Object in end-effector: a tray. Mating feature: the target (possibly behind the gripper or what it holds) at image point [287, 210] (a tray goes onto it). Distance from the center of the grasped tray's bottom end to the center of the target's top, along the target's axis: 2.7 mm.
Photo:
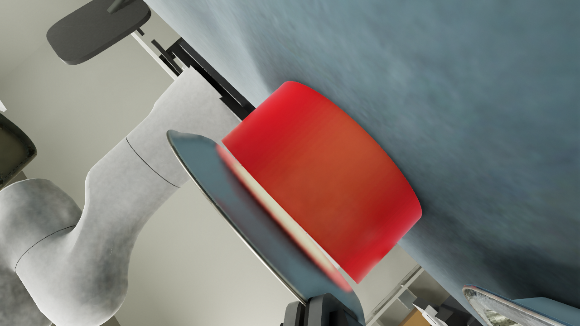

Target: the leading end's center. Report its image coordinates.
(284, 215)
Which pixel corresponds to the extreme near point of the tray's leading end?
(279, 221)
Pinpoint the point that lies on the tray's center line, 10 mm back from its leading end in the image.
(270, 229)
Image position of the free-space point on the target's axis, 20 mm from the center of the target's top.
(260, 236)
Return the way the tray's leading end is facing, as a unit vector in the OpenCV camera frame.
[0.73, -0.68, 0.06]
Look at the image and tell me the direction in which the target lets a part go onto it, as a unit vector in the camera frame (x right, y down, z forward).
[0.72, -0.69, 0.08]
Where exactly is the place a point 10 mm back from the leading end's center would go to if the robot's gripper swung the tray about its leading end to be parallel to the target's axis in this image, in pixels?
(270, 229)
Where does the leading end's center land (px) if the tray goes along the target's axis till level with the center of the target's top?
(288, 211)
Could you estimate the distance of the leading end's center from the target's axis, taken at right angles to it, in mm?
6.9
